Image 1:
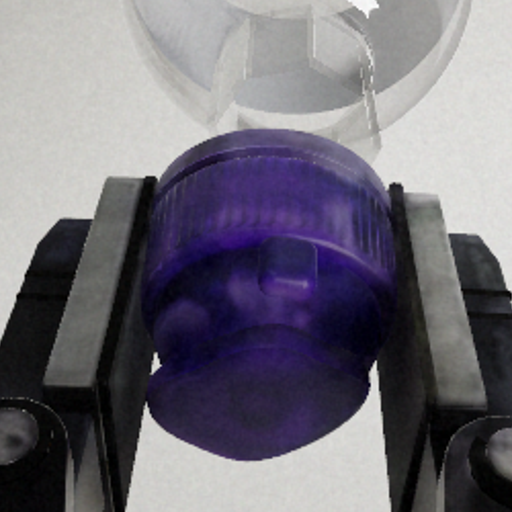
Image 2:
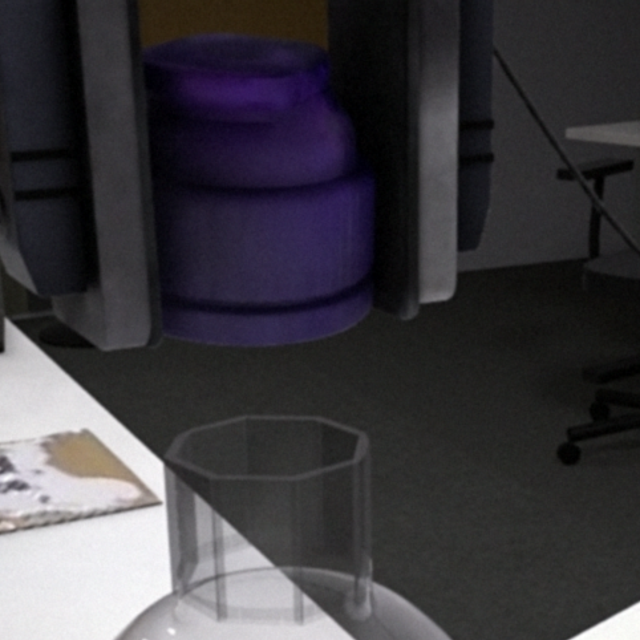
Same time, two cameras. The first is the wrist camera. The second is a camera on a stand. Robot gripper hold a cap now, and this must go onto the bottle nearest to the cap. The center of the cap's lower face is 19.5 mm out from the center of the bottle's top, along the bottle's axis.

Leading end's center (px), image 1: [271, 219]
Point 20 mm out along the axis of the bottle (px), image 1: [294, 220]
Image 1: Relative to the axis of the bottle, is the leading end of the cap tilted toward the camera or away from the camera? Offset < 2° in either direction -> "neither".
Toward
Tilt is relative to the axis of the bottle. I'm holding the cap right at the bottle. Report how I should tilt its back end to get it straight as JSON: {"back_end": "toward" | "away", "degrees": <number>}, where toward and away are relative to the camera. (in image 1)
{"back_end": "toward", "degrees": 8}
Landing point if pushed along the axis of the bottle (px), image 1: [274, 138]
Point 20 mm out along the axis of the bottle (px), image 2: [262, 289]
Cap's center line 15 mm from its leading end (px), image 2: [240, 172]
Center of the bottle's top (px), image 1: [295, 137]
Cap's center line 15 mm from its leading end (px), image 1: [267, 310]
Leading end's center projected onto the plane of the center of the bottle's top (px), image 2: [246, 449]
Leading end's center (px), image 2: [239, 296]
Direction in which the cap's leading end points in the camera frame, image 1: [0.03, -0.70, 0.72]
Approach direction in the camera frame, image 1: [0.02, -0.59, 0.81]
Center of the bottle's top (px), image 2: [268, 444]
